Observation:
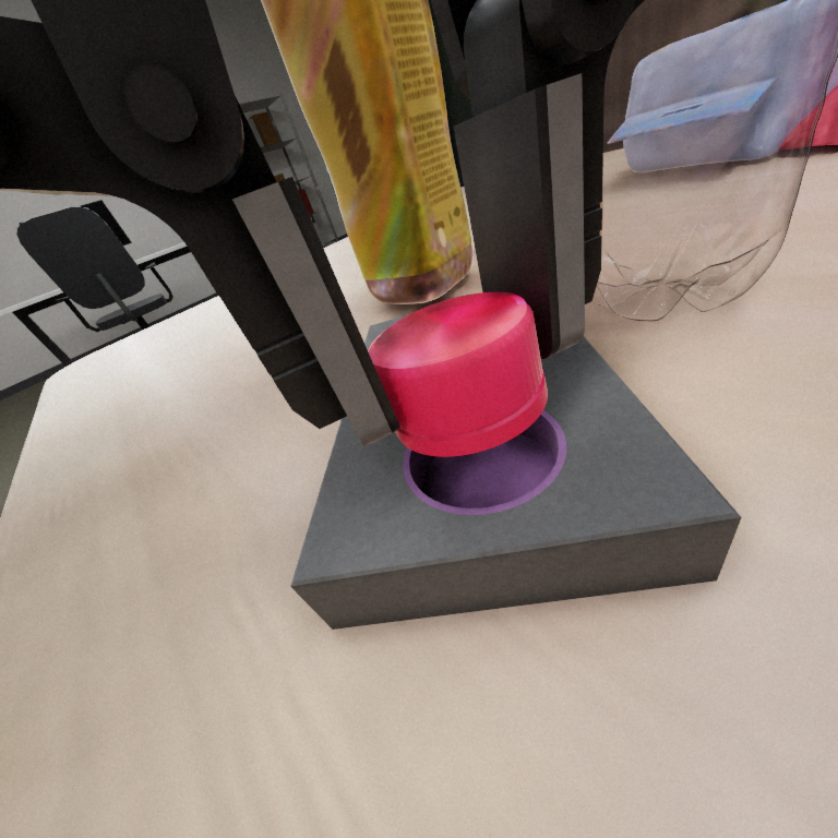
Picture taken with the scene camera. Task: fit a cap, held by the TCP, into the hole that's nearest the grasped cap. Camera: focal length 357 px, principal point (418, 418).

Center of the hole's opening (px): (479, 447)
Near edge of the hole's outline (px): (494, 506)
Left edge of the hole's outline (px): (408, 463)
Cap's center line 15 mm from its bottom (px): (446, 333)
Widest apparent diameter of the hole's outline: 151 px
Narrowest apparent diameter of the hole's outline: 103 px
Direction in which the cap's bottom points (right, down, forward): [0.31, 0.79, 0.53]
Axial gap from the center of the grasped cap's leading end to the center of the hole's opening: 13.7 mm
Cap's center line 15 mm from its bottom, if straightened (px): (449, 334)
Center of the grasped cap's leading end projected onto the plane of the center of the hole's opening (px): (480, 453)
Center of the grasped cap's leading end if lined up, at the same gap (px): (467, 397)

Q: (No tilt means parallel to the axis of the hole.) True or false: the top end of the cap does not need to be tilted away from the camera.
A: True

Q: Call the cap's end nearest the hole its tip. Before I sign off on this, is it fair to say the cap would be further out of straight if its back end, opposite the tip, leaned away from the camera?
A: Yes

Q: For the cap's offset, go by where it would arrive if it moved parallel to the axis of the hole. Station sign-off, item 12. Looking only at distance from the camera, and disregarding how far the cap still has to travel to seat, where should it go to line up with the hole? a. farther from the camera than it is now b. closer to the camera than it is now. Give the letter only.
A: a

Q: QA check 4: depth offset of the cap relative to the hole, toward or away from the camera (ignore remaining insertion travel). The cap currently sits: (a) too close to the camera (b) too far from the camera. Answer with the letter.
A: a
